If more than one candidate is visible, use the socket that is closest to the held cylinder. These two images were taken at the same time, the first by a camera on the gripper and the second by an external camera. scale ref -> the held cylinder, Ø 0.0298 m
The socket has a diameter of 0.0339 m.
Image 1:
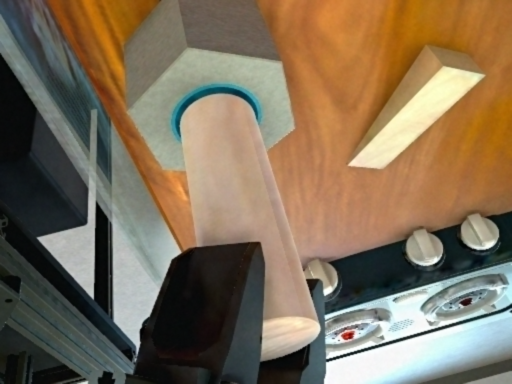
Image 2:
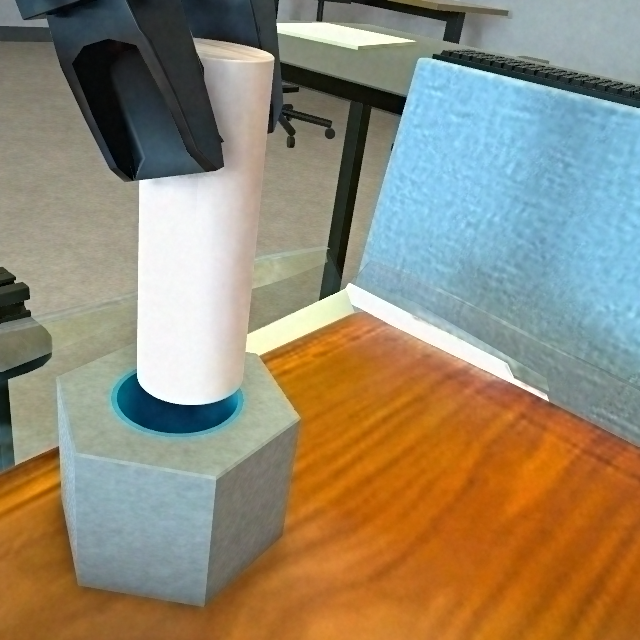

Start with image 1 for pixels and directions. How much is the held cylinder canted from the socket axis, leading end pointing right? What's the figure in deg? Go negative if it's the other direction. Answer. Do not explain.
0

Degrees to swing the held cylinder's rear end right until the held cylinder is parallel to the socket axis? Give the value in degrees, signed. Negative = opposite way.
0

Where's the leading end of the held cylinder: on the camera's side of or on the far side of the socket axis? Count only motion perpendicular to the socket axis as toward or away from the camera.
camera's side

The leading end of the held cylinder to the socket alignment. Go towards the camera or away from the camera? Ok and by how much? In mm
4 mm away

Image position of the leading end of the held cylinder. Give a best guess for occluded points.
(217, 123)

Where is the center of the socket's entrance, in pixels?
(217, 121)

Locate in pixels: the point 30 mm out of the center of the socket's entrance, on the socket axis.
(230, 175)

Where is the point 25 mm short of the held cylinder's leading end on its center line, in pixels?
(228, 170)

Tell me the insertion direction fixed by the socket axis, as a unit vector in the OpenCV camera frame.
[-0.21, -0.76, 0.61]

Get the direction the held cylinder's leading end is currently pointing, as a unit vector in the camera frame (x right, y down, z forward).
[-0.20, -0.76, 0.61]

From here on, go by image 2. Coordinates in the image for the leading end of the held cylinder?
(190, 375)

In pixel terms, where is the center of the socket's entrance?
(178, 396)

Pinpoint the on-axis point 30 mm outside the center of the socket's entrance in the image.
(183, 303)

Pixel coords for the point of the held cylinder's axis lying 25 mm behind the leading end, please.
(195, 297)

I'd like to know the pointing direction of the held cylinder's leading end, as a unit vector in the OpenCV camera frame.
[-0.13, 0.87, 0.47]

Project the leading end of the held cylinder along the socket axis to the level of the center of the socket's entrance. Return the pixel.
(189, 391)

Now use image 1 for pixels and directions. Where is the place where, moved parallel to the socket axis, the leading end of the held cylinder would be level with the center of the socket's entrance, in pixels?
(215, 114)

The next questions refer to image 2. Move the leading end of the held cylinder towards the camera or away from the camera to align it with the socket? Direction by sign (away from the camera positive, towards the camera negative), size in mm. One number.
-3

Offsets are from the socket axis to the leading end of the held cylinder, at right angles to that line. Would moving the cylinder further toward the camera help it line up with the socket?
Yes

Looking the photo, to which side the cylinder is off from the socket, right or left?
Right

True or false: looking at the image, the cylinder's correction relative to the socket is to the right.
False
